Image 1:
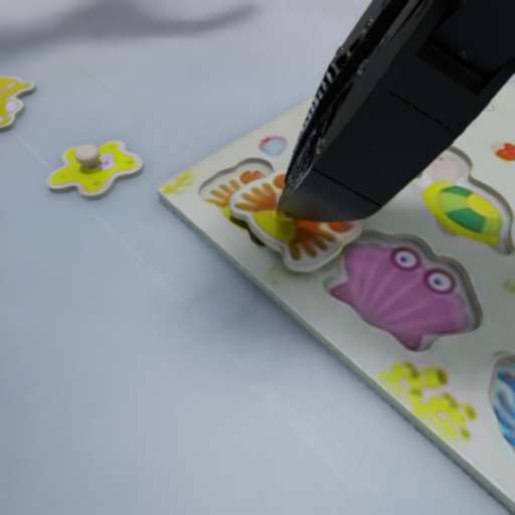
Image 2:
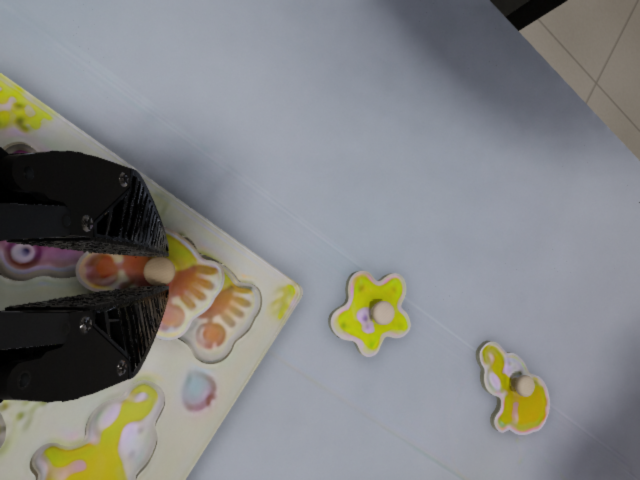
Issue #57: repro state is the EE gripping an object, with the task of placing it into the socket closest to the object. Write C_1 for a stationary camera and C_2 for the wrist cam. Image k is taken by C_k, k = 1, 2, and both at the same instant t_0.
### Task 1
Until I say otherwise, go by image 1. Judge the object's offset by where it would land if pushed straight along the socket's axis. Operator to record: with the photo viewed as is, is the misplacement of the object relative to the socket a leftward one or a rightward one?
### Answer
Rightward
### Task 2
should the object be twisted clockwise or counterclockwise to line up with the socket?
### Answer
counterclockwise
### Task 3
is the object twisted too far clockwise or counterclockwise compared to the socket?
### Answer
clockwise
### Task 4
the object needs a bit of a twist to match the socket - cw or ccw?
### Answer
ccw
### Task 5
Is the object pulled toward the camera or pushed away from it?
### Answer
pulled
